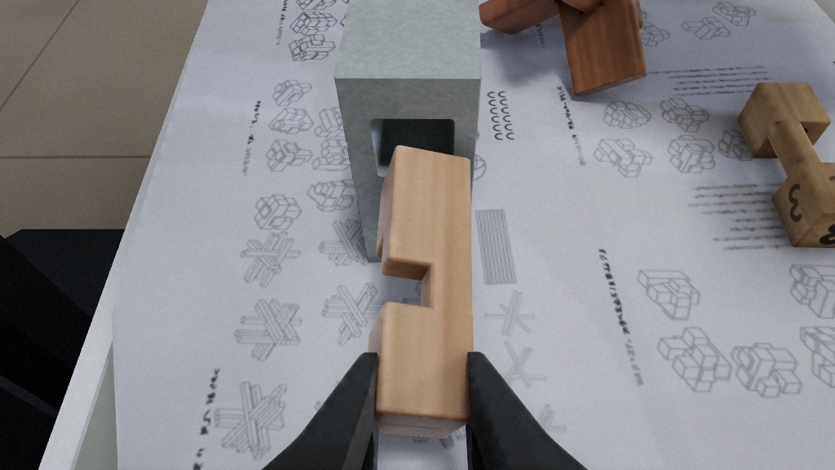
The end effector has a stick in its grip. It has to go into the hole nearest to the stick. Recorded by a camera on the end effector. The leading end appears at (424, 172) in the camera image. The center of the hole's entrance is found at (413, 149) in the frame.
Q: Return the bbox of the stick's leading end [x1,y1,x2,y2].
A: [381, 142, 471, 199]

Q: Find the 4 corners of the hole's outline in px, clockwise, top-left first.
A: (369, 118), (455, 119), (453, 177), (377, 176)

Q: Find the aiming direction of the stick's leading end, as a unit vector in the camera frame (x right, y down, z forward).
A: [0.04, -0.85, 0.52]

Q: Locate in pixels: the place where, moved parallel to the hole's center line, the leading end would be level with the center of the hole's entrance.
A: (424, 161)

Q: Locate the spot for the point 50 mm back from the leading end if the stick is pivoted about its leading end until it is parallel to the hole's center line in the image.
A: (415, 358)

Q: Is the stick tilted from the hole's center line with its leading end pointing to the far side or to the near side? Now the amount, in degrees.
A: Near side, 5 degrees

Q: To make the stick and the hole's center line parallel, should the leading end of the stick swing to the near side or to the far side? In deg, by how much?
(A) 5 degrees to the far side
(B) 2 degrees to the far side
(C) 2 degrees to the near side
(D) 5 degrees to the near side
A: A

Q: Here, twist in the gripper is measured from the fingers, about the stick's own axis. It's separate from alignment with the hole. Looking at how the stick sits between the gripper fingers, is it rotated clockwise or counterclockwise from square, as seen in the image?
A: Clockwise

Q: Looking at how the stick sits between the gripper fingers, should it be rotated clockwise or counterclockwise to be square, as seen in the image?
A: Counterclockwise

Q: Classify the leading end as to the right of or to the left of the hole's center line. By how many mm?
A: Right, 3.0 mm

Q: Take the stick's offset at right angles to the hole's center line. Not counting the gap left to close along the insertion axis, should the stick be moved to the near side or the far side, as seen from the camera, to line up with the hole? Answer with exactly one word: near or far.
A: near

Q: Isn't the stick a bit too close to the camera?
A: No

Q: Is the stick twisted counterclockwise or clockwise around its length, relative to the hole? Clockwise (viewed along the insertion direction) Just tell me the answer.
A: Clockwise
